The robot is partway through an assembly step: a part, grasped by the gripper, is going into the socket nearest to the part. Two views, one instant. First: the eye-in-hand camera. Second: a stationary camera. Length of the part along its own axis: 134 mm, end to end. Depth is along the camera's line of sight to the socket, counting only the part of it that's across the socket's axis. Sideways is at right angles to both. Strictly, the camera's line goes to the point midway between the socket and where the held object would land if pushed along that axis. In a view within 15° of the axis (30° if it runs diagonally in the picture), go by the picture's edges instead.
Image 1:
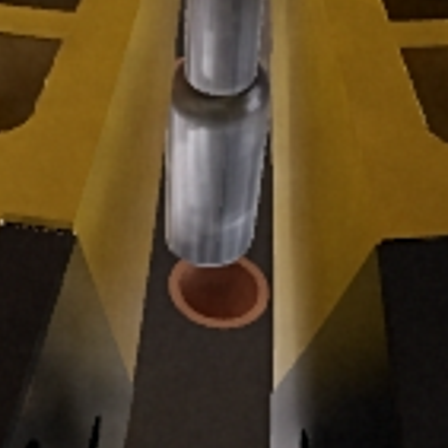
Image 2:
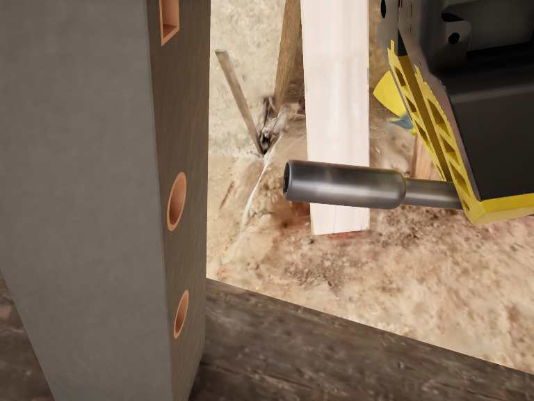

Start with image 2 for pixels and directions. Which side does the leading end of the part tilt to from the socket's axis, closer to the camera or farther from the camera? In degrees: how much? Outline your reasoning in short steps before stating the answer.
If it were straight, the part would be seen about 88° from end-on
It's seen about 100° from end-on
Its back end leans 100 - 88 = 12° farther from the camera, so its leading end points closer to the camera
=> 12° closer

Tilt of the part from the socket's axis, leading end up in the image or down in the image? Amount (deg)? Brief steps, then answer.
Leading end at (285, 179)
50 mm back along its center line: (428, 191)
If it were straight, that would be at (438, 206)
The difference has a component of 14.4 px up in the image
At about 3.0 px/mm, that's 14.4 / 3.0 = 4.8 mm
Its back end leans asin(4.8 / 50) = 6° that way, so its leading end points down in the image
=> 6° down

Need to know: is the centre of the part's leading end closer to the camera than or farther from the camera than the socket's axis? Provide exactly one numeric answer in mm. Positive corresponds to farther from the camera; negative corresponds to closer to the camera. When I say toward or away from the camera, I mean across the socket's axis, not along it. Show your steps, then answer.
Image 2: leading end at (285, 179), socket at (177, 201)
Image 1: leading end at (209, 236), socket at (219, 288)
Let g be the gap along the axis, d the offset away from image 2's camera, and s the offset downward in image 2
s ≈ -13.2 mm
In image 2 it looks 33.2 mm out along the axis: 0.97 g + 0.26 d + 0.01 s = 33.2
In image 1 it looks -5.6 mm across the axis (right is positive): -0.98 d + 0.19 s = -5.6
Solving: g = 33.5 mm, d = 3.2 mm
=> 3.2

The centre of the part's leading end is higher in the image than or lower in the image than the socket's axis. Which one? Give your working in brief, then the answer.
Leading end at (285, 179), socket at (177, 201)
Gap along the axis ≈ 33.7 mm
Pushed straight in, it lands at (186, 162)
Its miss has a component of 40.0 px up in the image
Scale that way ≈ 3.02 px/mm
Offset = 40.0 / 3.02 = 13.2 mm
=> higher

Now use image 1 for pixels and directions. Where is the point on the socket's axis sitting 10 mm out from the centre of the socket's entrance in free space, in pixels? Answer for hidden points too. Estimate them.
(232, 265)

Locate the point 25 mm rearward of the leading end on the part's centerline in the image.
(212, 141)

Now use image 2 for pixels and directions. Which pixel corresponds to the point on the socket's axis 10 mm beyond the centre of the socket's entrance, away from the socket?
(206, 206)

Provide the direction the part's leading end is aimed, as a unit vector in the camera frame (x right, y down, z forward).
[-0.99, -0.08, -0.13]

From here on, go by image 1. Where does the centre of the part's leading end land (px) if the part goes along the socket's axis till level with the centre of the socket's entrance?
(165, 320)
